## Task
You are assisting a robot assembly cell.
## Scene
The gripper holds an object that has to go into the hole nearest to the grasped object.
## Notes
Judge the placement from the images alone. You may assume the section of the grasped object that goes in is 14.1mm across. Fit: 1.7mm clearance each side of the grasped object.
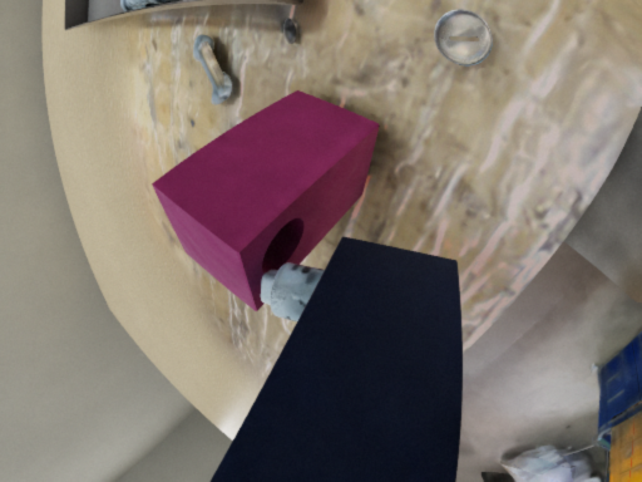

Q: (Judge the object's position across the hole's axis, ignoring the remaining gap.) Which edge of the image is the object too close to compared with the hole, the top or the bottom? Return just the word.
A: bottom
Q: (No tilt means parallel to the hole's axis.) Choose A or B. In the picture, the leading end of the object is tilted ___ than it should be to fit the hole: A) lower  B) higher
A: A
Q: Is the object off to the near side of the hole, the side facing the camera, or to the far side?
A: near
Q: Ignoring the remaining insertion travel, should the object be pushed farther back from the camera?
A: Yes.
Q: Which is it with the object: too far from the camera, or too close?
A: Too close to the camera, 2 mm.
